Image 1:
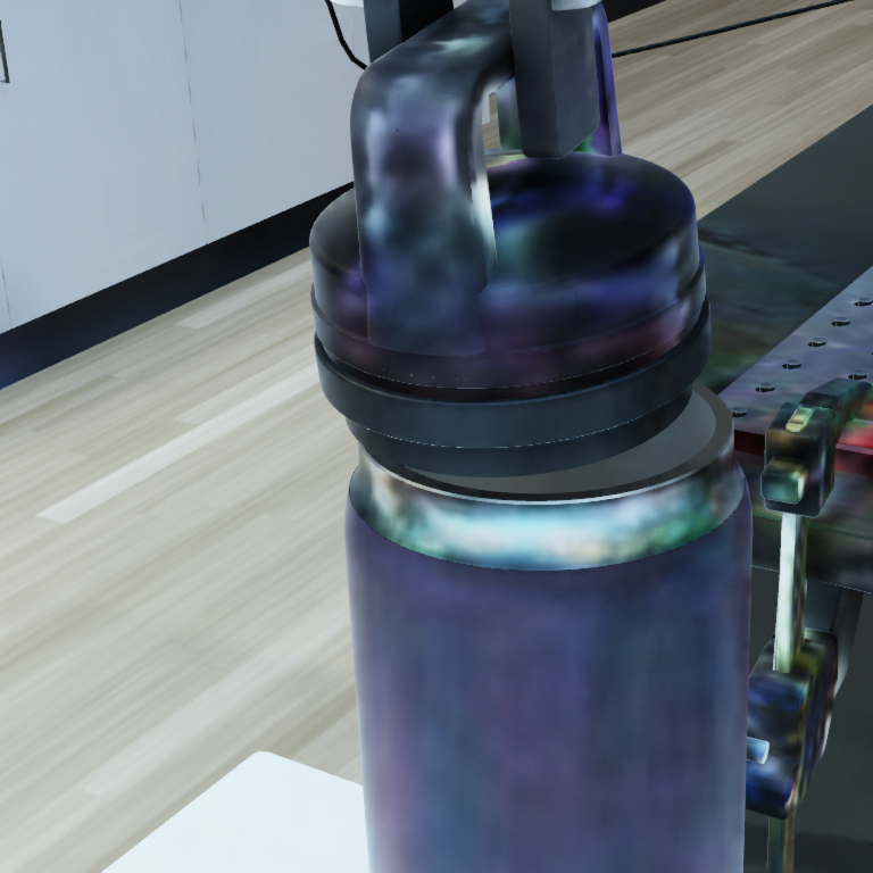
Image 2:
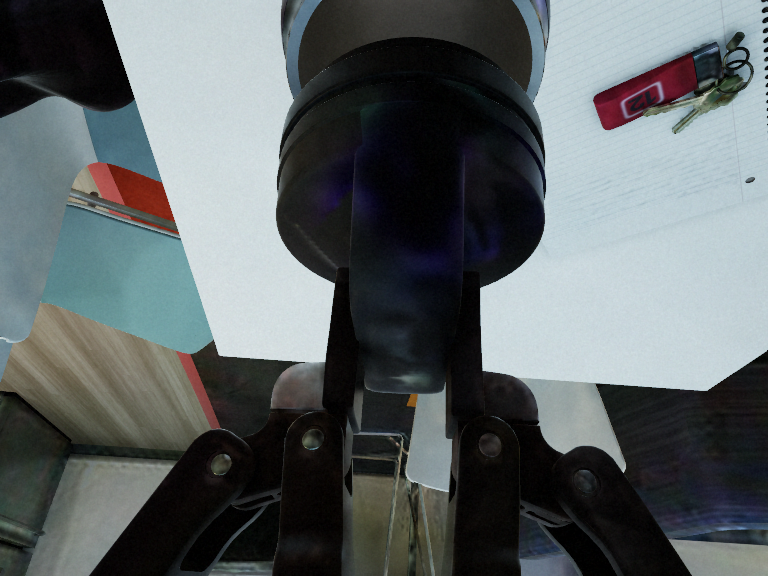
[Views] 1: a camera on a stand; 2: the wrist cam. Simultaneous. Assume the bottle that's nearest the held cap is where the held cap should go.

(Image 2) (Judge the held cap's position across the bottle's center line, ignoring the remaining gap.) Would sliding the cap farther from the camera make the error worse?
Yes
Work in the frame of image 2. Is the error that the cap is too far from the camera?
Yes
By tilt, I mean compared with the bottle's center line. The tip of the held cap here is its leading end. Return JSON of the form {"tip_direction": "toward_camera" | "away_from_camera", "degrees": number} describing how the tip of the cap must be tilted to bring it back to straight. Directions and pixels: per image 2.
{"tip_direction": "away_from_camera", "degrees": 6}
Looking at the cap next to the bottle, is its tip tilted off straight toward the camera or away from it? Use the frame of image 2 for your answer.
Its tip is tilted off toward the camera.
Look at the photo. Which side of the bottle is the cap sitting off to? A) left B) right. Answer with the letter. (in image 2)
A
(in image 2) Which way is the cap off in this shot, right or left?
It's off to the left.
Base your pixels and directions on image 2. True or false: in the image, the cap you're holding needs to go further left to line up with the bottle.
False
